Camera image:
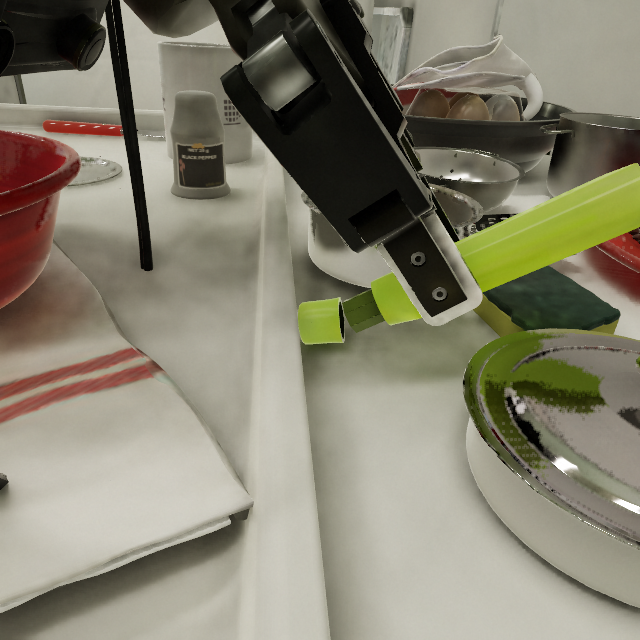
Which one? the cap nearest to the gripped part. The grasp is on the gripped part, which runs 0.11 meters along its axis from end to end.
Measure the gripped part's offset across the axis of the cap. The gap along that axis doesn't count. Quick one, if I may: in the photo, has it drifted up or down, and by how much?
Up, 1 mm
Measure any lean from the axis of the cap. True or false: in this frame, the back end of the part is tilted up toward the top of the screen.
True
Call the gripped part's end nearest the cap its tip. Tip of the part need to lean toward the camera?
Yes
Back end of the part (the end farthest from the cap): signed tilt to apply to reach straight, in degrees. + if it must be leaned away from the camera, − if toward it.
10°
